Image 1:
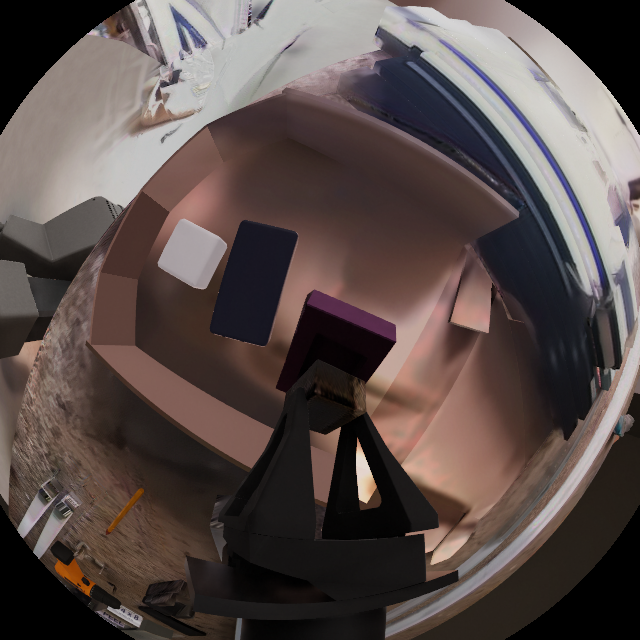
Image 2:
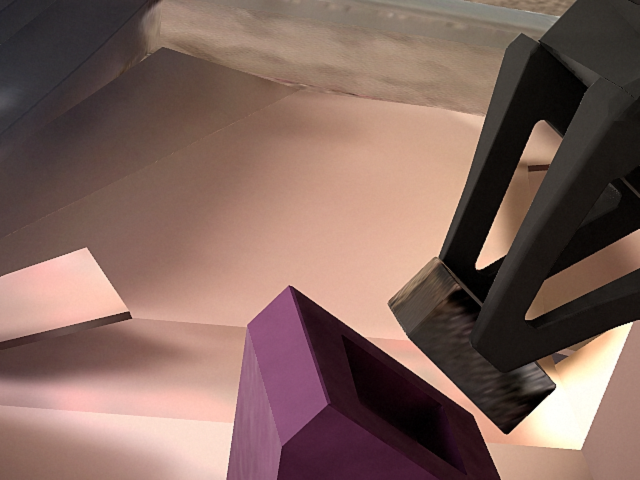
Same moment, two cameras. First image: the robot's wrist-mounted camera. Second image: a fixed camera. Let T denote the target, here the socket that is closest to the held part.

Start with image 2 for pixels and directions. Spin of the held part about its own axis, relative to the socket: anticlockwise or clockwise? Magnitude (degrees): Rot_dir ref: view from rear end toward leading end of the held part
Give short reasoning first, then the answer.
Across its leading end, its midline runs from (392, 317) to (494, 418)
Matched to the socket, that would run from (396, 323) to (489, 411)
So it's rolled about 11° clockwise
So: 11° clockwise
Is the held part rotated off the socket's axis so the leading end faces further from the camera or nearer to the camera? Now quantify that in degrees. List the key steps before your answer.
If it were straight, the held part would be seen about 74° from end-on
It's seen about 85° from end-on
Its rear end leans 85 - 74 = 11° further from the camera, so its leading end points nearer to the camera
So: 11° nearer
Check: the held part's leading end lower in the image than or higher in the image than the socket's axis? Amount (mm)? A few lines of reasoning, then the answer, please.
Leading end at (444, 368), socket at (403, 404)
Gap along the axis ≈ 16.1 mm
Pushed straight in, it lands at (403, 405)
Its miss has a component of 0.9 px toward the bottom of the picture
Scale that way ≈ 3.58 px/mm
Offset = 0.9 / 3.58 = 0.3 mm
So: 0.3 mm lower
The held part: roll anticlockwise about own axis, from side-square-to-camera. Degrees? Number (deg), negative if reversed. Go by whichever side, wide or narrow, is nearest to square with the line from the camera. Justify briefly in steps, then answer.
Across its leading end, its midline runs from (392, 317) to (494, 418)
Square to the camera, that would run from (389, 309) to (500, 428)
So it's rolled about 27° anticlockwise
So: 27
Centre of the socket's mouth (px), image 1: (329, 369)
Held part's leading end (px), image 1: (323, 387)
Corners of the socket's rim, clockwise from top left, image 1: (316, 332), (370, 355), (340, 398), (295, 380)
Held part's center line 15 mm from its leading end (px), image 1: (320, 409)
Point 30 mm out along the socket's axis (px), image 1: (319, 406)
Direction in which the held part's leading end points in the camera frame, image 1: [0.10, -0.68, 0.73]
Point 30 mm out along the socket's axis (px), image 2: (480, 335)
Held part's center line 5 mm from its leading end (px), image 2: (457, 356)
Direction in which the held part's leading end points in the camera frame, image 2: [-0.72, 0.69, 0.08]
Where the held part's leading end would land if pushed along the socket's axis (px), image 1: (328, 368)
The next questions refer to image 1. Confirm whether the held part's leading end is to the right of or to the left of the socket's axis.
Left
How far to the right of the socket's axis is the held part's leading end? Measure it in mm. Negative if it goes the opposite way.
-0.7
